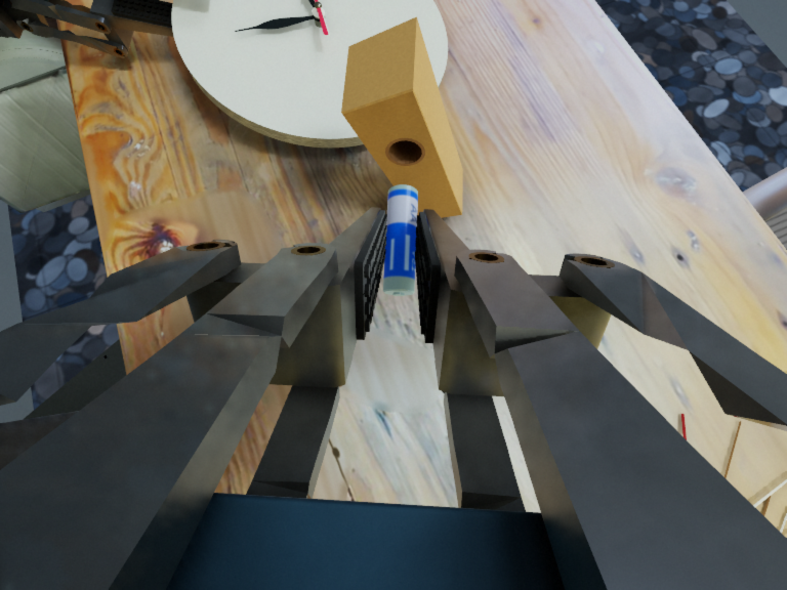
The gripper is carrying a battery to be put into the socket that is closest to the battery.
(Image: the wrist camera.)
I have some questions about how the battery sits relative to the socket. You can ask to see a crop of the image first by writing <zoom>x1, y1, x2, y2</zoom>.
<zoom>310, 90, 520, 300</zoom>
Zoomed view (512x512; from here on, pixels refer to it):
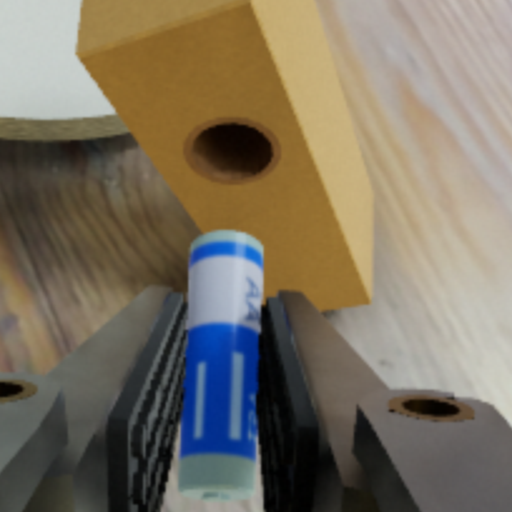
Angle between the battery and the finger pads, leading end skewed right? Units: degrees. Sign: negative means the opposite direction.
0
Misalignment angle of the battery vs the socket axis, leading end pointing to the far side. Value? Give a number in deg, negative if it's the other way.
-3
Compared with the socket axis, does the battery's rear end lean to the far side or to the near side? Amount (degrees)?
far side, 3 degrees
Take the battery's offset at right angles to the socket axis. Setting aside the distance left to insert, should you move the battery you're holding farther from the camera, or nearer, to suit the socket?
Farther
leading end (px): (226, 248)
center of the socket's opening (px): (231, 153)
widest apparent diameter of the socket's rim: 82 px
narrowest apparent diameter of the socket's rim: 57 px
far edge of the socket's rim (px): (230, 179)
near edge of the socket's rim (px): (233, 123)
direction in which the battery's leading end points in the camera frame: [0.05, -0.98, 0.17]
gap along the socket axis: 23.9 mm
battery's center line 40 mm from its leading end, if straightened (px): (215, 448)
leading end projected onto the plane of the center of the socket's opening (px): (232, 140)
